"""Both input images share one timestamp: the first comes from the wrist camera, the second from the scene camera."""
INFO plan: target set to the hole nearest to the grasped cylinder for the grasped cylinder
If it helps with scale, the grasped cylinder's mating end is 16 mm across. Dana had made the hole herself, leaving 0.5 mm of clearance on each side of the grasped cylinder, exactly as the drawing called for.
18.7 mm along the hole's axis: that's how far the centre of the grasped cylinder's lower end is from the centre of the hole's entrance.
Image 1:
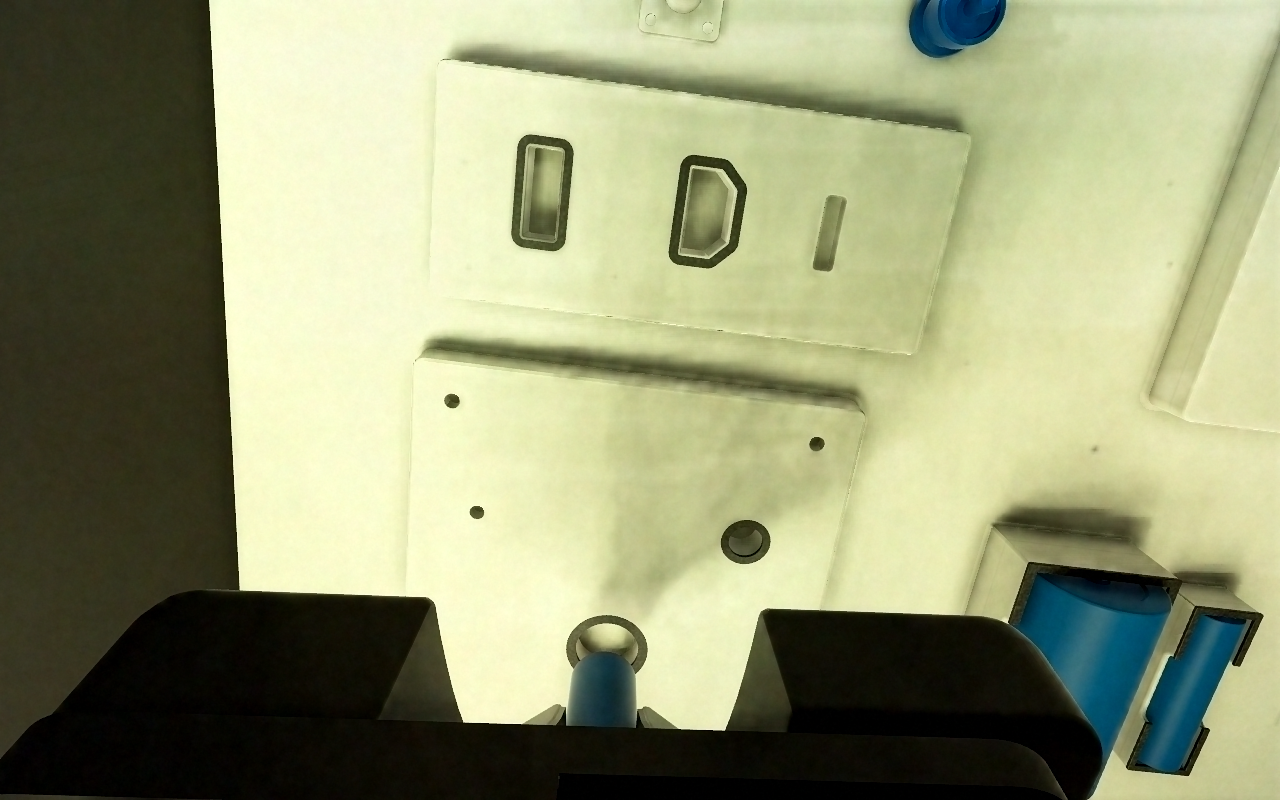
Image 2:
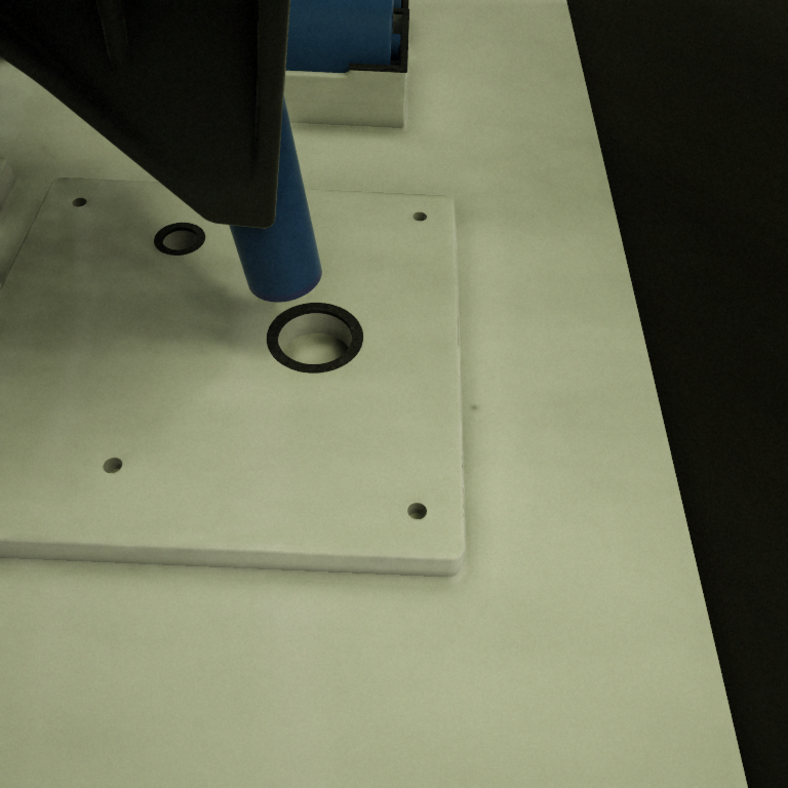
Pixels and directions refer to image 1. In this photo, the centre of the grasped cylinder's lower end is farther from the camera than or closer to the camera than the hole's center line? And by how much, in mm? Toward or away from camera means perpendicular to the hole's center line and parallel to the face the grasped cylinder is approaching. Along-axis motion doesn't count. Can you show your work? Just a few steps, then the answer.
Image 1: leading end at (603, 680), hole at (606, 650)
Image 2: leading end at (285, 277), hole at (315, 336)
Let g be the gap along the axis, d the offset away from image 1's camera, and s the offset to the right in image 1
s ≈ -0.4 mm
In image 1 it looks 7.0 mm out along the axis: 0.61 g + 0.79 d = 7.0
In image 2 it looks -5.5 mm across the axis (right is positive): 1.0 d + 0.07 s = -5.5
Solving: g = 18.6 mm, d = -5.5 mm
Answer: 5.5 mm closer
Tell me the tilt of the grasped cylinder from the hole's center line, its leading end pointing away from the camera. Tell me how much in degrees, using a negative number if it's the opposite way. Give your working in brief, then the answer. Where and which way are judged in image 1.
Leading end at (603, 680)
10 mm back along its center line: (602, 704)
If it were straight, that would be at (601, 709)
The difference has a component of 4.7 px closer to the camera
At about 3.51 px/mm, that's 4.7 / 3.51 = 1.3 mm
Its back end leans asin(1.3 / 10) = 7° that way, so its leading end points farther from the camera
Answer: 7
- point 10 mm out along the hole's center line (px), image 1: (605, 674)
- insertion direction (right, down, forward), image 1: [0.00, -0.31, 0.95]
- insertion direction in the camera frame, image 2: [-0.04, 0.63, 0.78]
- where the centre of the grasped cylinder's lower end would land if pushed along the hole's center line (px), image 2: (290, 337)
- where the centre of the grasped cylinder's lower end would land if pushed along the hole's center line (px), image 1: (606, 632)
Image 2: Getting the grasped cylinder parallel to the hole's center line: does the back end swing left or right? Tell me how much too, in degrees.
8 deg right
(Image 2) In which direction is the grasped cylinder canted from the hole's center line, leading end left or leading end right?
right
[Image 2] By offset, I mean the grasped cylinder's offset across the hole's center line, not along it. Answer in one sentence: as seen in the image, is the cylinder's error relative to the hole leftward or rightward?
Its error is leftward.
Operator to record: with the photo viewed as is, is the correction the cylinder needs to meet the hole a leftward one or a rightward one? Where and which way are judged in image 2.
Rightward
